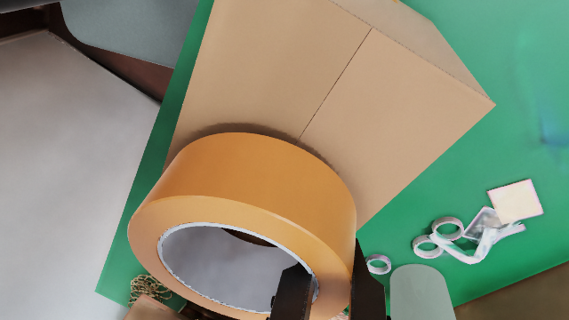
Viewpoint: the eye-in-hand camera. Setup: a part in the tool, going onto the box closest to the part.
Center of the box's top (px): (260, 197)
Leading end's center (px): (259, 209)
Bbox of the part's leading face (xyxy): [169, 131, 356, 262]
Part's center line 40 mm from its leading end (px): (237, 271)
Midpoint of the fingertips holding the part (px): (336, 236)
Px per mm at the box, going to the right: 1.6
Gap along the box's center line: 8 mm
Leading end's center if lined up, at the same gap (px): (256, 207)
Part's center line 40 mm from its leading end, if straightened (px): (236, 267)
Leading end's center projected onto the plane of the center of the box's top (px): (263, 199)

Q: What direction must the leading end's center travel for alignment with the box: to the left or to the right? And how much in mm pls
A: Left, 2 mm

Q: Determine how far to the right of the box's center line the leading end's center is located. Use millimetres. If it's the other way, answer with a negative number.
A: 2

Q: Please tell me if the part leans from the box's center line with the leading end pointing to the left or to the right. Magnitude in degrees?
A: Left, 2°

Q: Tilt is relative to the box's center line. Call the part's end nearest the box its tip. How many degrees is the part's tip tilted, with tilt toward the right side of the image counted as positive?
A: -2°

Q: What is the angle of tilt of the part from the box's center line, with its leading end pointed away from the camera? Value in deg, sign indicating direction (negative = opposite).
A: -5
